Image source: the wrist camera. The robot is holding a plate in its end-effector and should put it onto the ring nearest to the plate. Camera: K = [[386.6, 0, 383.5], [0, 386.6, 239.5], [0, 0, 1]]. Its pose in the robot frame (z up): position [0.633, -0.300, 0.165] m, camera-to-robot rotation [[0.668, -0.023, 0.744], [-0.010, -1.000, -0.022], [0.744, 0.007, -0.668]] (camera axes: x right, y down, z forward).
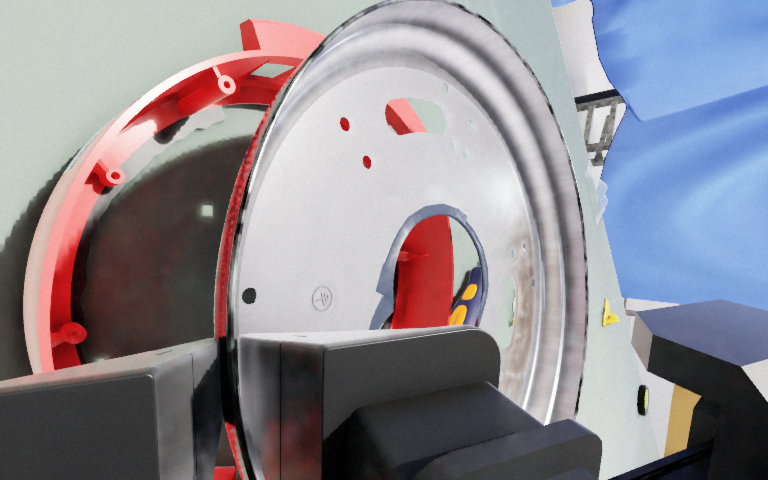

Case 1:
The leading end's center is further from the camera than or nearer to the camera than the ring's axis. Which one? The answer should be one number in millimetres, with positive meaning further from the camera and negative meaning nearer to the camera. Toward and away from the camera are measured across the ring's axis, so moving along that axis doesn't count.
17.5

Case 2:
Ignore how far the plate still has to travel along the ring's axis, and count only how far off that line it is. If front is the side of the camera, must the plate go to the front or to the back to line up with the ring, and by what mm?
To the front, 17.5 mm.

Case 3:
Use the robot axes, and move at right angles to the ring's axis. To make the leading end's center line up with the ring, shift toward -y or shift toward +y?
+y

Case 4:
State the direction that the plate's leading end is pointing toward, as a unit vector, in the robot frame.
[0.05, -0.05, -1.00]

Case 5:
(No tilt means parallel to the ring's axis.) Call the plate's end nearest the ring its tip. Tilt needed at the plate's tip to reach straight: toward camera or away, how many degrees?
Toward, 3°

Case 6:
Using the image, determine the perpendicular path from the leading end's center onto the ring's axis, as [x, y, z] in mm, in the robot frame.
[-17.2, 3.1, 0.0]

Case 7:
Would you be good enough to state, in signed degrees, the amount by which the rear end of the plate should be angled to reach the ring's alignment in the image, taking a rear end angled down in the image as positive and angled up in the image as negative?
+3°

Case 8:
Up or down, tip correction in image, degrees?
Up 3°
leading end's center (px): (420,283)
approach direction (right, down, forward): [-0.74, -0.01, 0.67]
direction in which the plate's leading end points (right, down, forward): [-0.71, 0.05, 0.70]
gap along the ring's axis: 39.1 mm
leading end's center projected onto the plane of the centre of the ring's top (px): (361,277)
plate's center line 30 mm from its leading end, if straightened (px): (477,289)
